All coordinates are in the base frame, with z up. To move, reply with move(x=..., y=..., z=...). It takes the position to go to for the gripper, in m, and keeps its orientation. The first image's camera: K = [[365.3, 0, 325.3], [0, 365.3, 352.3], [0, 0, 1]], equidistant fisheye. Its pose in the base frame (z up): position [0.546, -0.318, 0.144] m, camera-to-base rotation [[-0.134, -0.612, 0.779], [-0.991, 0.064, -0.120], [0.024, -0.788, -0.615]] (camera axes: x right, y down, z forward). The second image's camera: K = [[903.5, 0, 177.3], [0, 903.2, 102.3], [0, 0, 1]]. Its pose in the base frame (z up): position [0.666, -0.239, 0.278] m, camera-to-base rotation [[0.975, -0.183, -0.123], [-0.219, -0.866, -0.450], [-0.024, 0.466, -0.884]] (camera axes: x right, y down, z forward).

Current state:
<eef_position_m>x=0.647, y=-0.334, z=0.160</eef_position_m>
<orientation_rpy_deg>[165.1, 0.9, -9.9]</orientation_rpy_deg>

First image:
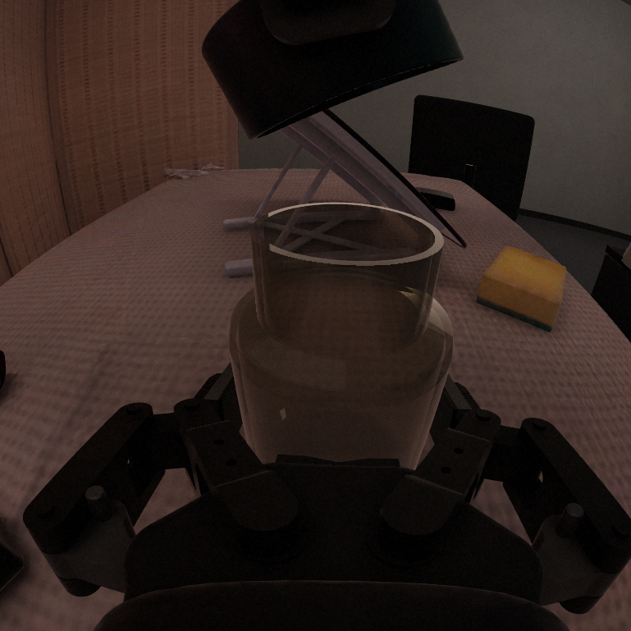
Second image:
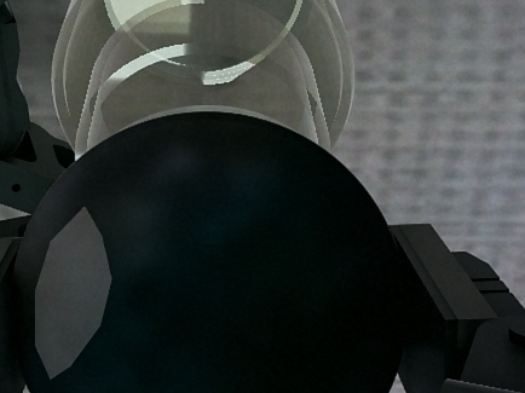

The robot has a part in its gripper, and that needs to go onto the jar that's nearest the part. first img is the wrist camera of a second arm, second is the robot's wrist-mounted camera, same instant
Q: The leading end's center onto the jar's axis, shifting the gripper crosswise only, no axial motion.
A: move(x=0.646, y=-0.333, z=0.160)
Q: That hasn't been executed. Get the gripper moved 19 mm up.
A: move(x=0.647, y=-0.334, z=0.179)
